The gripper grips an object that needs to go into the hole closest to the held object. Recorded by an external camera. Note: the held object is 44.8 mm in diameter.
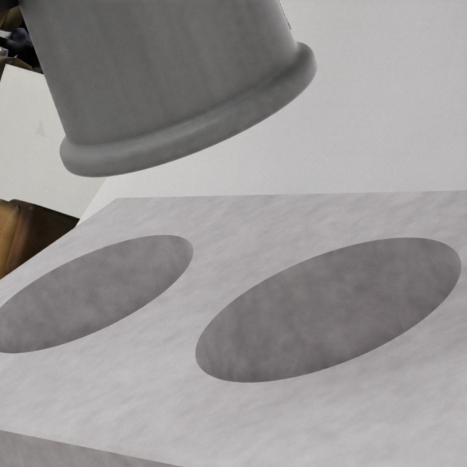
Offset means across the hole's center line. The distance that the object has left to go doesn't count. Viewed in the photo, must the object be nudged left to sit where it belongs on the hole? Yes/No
No
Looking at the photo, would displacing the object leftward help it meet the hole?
No
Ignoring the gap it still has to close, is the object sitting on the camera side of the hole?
Yes
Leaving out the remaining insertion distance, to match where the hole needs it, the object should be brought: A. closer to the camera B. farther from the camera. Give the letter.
B
